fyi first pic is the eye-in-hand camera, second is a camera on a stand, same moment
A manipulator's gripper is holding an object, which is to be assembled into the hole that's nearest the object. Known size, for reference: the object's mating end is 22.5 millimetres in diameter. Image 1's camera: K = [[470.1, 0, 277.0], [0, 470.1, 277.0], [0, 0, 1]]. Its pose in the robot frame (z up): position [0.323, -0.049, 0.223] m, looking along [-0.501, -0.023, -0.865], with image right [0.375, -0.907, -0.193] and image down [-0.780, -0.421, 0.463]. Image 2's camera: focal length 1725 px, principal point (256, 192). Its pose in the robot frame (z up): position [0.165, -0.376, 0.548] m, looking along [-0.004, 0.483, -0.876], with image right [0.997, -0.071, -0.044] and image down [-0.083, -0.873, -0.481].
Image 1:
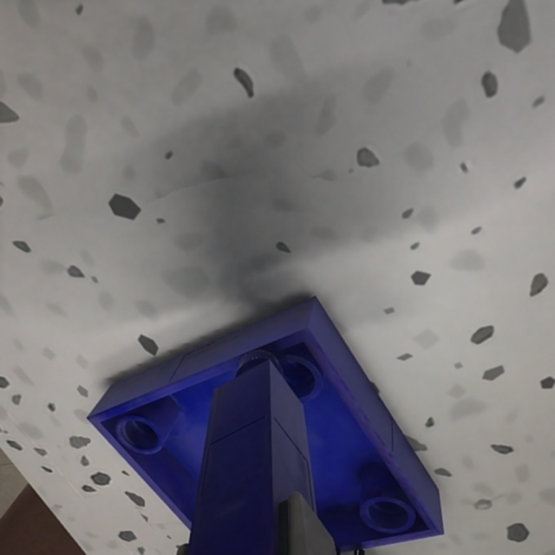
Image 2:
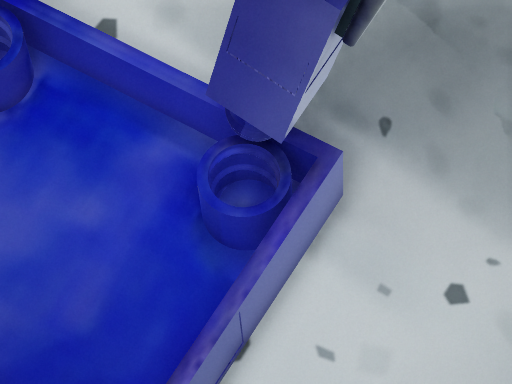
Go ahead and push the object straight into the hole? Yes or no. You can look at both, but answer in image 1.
No. Swing the object's rear end 10.9 deg left and 9.0 deg away from the camera, pivoting on its leading end. Move the object 18.0 mm right and 8.6 mm away from the camera. Then guide it straight in.

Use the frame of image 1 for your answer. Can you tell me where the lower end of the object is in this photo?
(259, 366)

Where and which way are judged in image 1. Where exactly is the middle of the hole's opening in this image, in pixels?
(291, 379)

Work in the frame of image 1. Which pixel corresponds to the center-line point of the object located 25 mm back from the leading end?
(258, 396)

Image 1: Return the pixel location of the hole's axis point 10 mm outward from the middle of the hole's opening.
(288, 392)

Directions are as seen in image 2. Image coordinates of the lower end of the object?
(255, 114)

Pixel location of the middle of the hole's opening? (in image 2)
(243, 175)

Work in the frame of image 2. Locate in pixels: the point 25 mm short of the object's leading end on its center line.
(266, 85)

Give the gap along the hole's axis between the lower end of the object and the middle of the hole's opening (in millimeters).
7.8

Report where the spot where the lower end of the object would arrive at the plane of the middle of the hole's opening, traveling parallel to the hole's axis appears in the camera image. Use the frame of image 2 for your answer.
(256, 126)

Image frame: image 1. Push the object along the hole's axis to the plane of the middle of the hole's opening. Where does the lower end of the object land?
(262, 357)
